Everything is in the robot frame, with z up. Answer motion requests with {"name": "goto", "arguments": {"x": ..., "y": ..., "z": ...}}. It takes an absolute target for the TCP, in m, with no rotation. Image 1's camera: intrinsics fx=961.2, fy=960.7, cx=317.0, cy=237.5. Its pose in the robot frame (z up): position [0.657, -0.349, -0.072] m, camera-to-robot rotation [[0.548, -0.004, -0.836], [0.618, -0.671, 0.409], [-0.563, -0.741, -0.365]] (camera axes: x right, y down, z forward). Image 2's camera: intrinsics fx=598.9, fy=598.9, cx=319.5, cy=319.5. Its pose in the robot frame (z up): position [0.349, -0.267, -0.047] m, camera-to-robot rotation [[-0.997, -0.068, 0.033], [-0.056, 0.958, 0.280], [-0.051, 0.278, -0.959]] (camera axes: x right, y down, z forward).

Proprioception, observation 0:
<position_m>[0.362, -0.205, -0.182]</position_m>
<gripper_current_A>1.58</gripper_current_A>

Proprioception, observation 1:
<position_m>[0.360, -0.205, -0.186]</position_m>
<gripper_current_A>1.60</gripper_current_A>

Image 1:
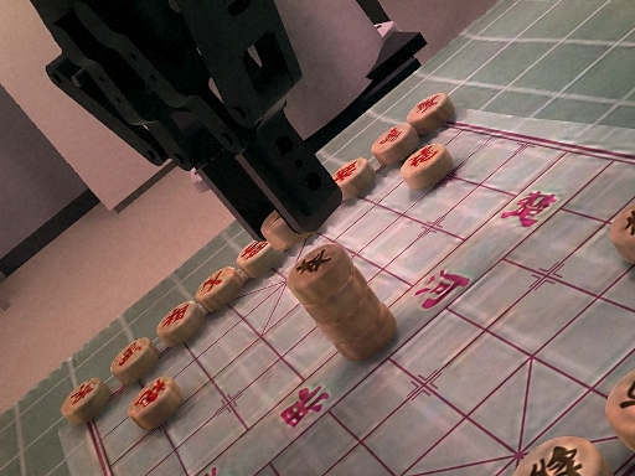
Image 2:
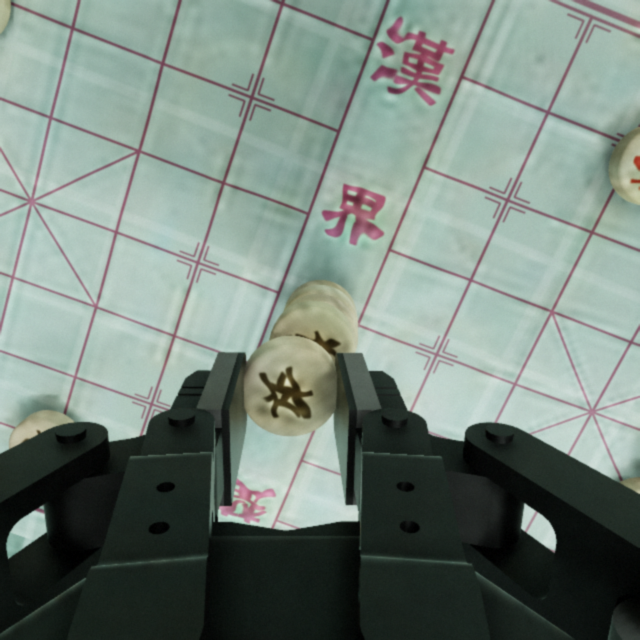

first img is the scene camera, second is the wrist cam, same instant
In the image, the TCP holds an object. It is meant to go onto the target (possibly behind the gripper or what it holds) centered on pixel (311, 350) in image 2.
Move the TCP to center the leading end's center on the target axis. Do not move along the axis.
{"name": "goto", "arguments": {"x": 0.356, "y": -0.208, "z": -0.186}}
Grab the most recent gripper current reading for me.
1.60 A
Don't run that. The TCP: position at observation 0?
[0.362, -0.205, -0.182]
